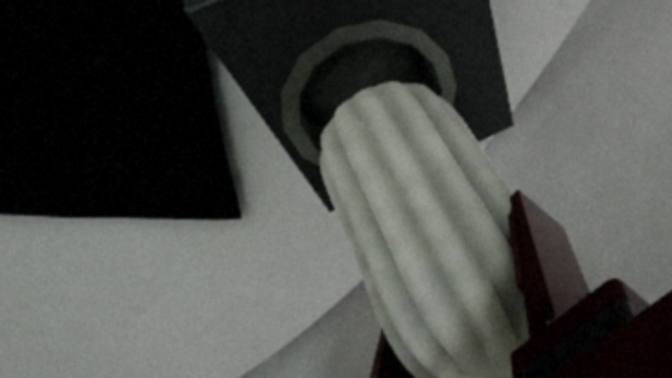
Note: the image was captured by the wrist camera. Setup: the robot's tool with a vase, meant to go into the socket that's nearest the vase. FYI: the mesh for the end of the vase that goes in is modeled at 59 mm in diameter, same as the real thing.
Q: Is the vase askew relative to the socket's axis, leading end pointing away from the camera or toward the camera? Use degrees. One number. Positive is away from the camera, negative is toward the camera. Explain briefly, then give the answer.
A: If it were straight, the vase would be seen about 39° from end-on
It's seen about 48° from end-on
Its back end leans 48 - 39 = 9° away from the camera, so its leading end points toward the camera
Answer: -9
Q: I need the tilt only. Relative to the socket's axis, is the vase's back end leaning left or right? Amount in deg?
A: Right, 2°
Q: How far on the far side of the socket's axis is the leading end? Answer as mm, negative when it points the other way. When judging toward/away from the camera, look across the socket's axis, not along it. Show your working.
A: Leading end at [380, 126], socket at [373, 106]
Gap along the axis ≈ 6.9 mm
Pushed straight in, it lands at [375, 116]
Its miss has a component of 9.4 px away from the camera
Scale that way ≈ 2.01 px/mm
Offset = 9.4 / 2.01 = 4.7 mm
Answer: +4.7
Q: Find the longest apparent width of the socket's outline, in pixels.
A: 145 px
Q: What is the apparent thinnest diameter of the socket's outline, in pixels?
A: 121 px
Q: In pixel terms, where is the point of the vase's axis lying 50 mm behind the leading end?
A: [430, 219]
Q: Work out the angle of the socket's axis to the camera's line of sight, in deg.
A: 37°
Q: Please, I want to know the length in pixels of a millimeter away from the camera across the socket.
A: 2.0
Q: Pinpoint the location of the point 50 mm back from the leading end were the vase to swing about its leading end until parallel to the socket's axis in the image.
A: [420, 209]
